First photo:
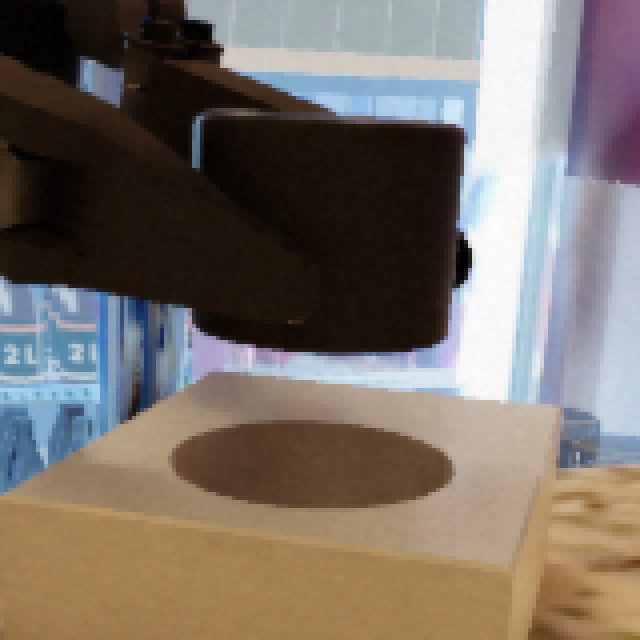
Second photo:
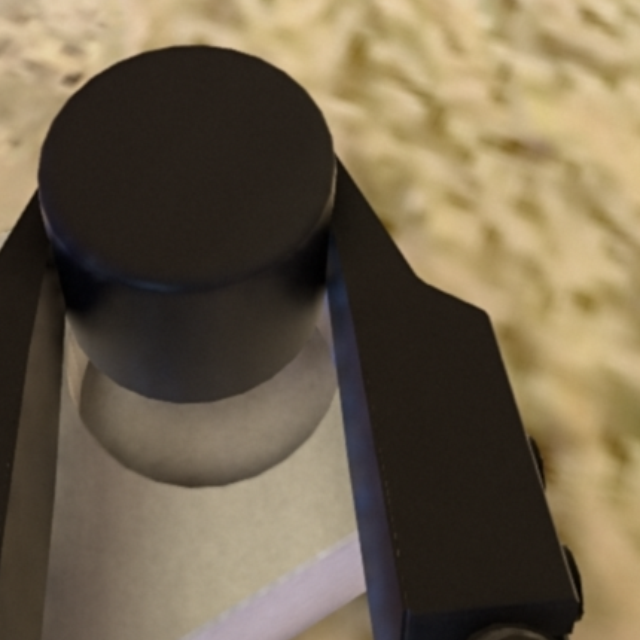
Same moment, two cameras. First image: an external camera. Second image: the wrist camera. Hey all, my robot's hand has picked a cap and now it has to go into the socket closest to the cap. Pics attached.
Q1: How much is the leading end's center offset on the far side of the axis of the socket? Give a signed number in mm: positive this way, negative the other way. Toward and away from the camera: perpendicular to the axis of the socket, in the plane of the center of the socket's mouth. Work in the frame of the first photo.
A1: +0.4
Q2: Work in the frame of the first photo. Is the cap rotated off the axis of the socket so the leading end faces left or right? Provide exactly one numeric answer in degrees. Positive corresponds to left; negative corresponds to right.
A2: +1
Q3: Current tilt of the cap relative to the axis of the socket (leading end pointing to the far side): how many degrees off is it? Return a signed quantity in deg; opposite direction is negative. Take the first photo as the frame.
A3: +1
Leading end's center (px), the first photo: [320, 325]
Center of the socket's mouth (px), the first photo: [312, 459]
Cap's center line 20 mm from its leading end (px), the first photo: [329, 153]
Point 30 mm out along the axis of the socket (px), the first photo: [322, 215]
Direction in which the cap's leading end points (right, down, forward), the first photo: [-0.05, 0.94, 0.33]
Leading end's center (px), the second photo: [196, 273]
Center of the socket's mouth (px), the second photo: [205, 341]
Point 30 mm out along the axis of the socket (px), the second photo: [195, 211]
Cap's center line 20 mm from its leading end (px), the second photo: [188, 172]
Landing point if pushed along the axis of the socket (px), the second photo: [201, 341]
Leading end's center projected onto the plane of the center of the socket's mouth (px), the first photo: [314, 458]
